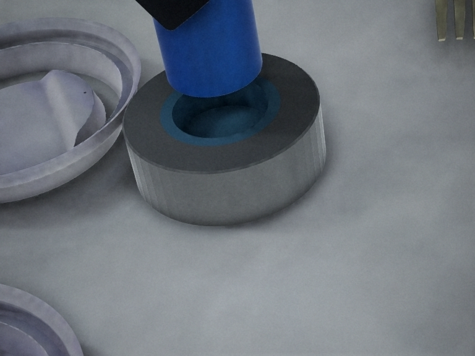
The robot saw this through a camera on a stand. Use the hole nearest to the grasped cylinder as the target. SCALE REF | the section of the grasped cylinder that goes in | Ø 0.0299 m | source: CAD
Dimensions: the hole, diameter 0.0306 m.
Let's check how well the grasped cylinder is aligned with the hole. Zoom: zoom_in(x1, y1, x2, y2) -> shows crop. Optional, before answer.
zoom_in(100, 0, 310, 210)
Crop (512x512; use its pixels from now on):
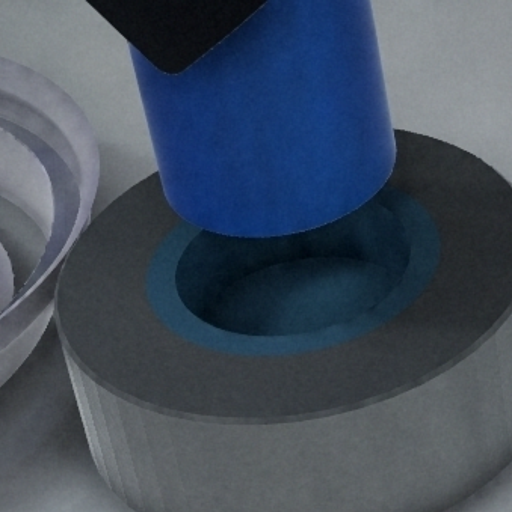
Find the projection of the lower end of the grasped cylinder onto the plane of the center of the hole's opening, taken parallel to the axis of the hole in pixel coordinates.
(295, 247)
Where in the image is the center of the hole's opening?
(292, 261)
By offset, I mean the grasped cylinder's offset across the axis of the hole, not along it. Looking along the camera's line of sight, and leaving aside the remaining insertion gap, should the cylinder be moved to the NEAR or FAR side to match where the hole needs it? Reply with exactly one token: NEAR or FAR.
NEAR
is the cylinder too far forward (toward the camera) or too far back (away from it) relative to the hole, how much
too far back, 3.0 mm
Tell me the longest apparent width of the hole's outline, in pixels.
238 px
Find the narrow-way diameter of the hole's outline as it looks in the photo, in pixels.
140 px
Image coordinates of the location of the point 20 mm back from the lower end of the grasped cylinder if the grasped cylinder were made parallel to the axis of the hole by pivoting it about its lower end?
(253, 34)
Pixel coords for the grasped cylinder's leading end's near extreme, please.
(293, 235)
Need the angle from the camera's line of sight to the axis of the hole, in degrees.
54°
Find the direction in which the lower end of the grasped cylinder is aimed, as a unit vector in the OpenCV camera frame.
[0.15, 0.76, 0.64]
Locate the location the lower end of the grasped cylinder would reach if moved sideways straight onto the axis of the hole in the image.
(277, 183)
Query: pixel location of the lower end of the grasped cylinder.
(279, 169)
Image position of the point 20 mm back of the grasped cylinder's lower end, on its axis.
(253, 33)
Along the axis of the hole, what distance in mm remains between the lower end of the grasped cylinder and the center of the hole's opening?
12.4 mm
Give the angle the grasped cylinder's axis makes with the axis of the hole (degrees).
0°
